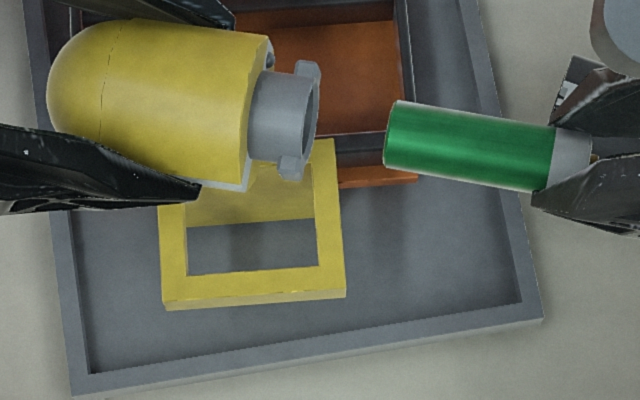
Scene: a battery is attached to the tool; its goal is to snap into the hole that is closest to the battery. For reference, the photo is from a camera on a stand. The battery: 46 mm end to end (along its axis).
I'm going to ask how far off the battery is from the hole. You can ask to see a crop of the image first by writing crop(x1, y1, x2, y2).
crop(260, 0, 640, 380)
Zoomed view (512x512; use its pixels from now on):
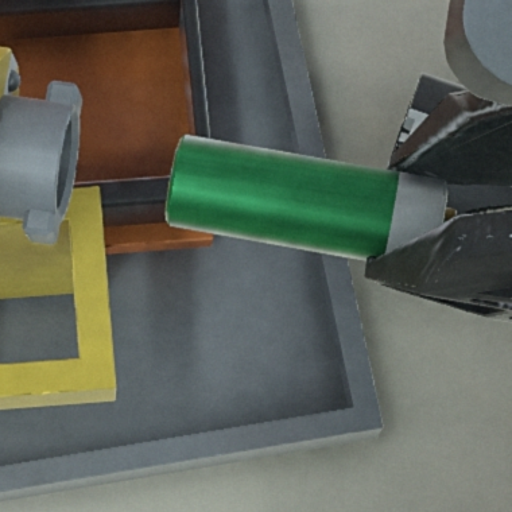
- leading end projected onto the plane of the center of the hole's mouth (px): (69, 164)
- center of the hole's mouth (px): (67, 165)

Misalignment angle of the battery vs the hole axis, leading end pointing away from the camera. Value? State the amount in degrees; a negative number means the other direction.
-1
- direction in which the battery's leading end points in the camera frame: [-0.98, -0.18, 0.11]
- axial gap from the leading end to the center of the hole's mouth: 17.3 mm

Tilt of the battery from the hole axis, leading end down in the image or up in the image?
up

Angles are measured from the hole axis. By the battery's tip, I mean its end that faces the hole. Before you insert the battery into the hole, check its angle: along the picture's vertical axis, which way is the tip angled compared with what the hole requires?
Up
